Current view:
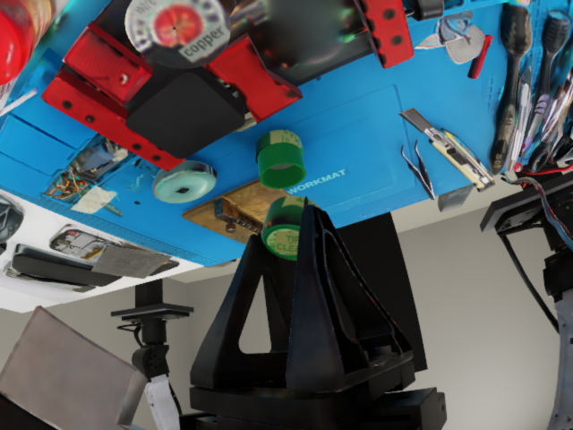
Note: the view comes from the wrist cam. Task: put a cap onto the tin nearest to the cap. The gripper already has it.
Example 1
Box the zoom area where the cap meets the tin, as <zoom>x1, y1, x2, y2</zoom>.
<zoom>200, 110, 340, 250</zoom>
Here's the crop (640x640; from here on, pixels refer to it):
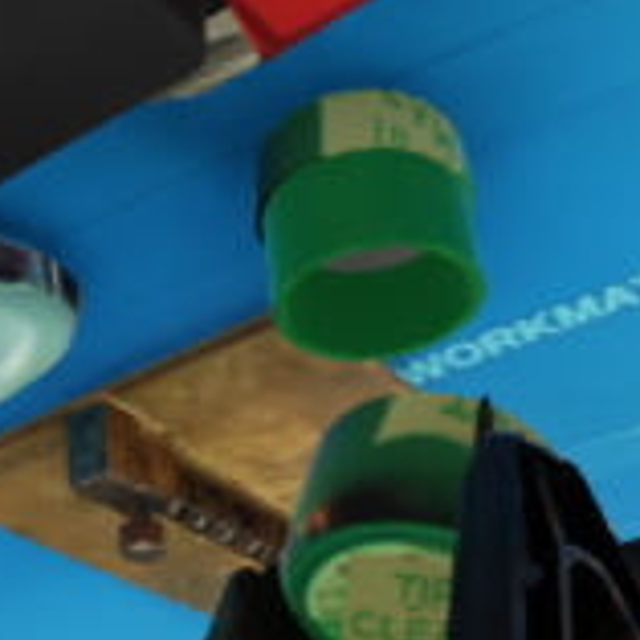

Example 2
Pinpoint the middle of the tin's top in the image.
[379, 304]

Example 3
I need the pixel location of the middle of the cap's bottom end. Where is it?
[440, 494]

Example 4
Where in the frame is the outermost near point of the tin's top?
[368, 241]

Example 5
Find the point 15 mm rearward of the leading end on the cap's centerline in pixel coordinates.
[417, 595]

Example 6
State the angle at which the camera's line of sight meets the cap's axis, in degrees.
46 degrees

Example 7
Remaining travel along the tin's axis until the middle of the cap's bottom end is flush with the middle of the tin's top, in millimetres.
27 mm

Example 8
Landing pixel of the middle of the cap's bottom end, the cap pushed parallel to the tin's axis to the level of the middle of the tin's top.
[407, 296]

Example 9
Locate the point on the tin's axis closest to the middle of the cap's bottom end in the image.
[409, 501]

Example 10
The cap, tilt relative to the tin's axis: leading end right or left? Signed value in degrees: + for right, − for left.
16

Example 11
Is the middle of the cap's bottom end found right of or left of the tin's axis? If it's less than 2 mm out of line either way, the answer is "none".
Right

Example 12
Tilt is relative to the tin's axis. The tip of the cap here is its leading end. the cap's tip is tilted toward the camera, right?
no

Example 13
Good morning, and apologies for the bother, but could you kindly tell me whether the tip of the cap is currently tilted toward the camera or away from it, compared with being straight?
Away
